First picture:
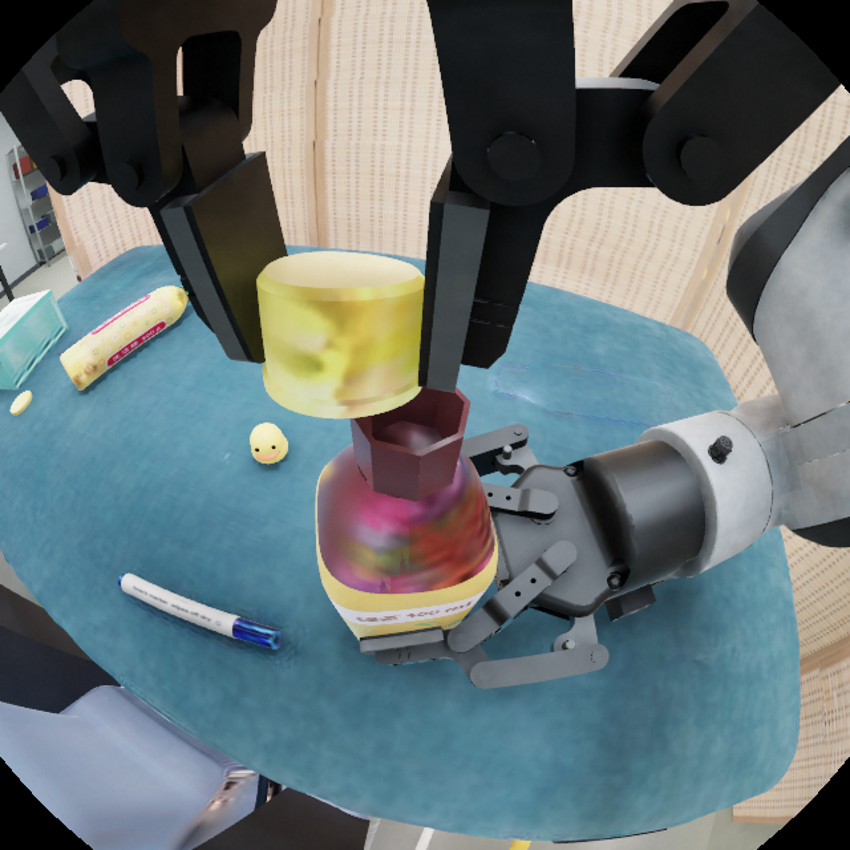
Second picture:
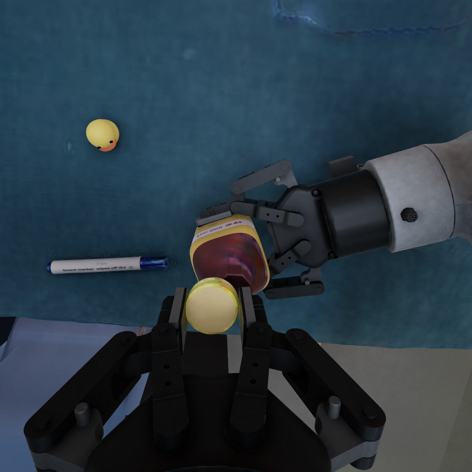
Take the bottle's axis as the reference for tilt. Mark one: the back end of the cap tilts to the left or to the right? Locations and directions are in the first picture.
right

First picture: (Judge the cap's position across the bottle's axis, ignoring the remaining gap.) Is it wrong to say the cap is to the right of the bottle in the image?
Yes

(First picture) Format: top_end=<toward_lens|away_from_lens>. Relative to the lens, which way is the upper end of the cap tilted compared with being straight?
top_end=away_from_lens

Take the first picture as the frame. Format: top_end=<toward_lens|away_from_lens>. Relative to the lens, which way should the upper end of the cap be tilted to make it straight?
top_end=toward_lens
